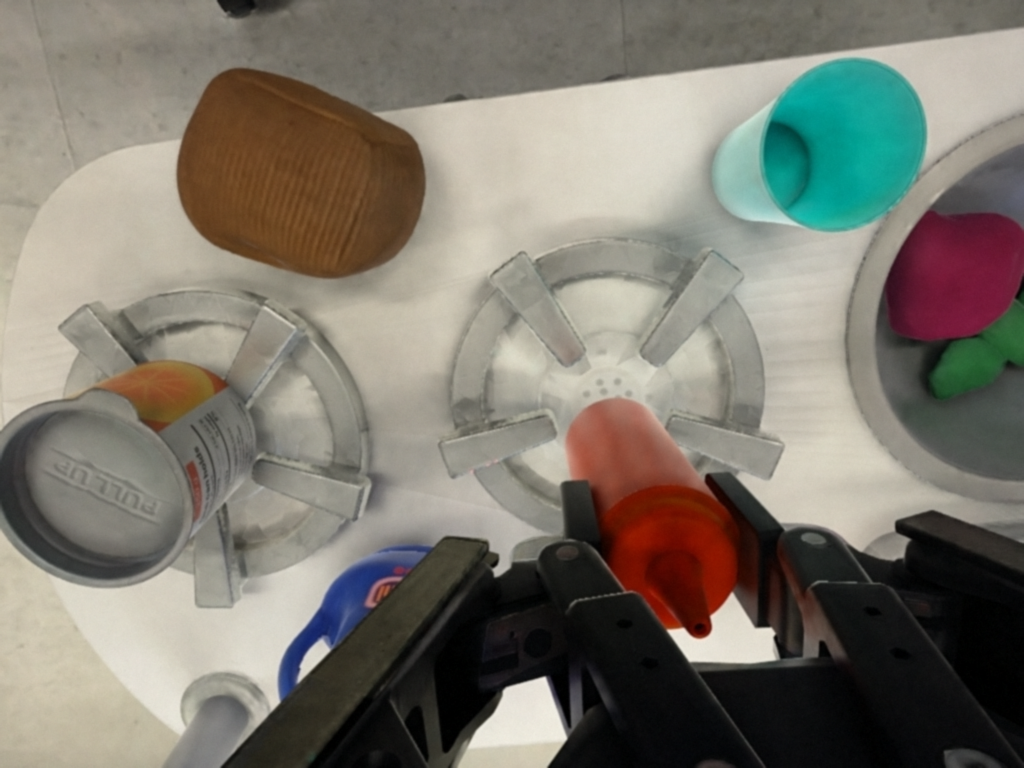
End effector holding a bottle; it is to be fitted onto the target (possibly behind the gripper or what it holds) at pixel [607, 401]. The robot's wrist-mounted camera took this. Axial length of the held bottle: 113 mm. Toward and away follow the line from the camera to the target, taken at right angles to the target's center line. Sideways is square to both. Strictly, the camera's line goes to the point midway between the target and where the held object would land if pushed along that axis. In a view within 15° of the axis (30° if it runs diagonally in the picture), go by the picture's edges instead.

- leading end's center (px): (614, 444)
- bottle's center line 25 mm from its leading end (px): (624, 468)
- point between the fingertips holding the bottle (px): (645, 509)
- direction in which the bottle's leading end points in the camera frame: [0.02, -0.21, 0.98]
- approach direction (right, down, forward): [0.02, -0.23, 0.97]
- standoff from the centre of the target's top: 35.8 mm
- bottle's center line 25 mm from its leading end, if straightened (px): (624, 470)
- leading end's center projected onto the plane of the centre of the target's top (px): (602, 416)

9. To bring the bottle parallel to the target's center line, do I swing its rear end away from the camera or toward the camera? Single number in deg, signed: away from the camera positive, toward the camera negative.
1

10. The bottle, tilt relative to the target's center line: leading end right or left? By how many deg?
0 deg

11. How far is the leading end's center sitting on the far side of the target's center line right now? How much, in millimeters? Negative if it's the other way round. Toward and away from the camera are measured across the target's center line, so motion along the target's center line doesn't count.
5.2
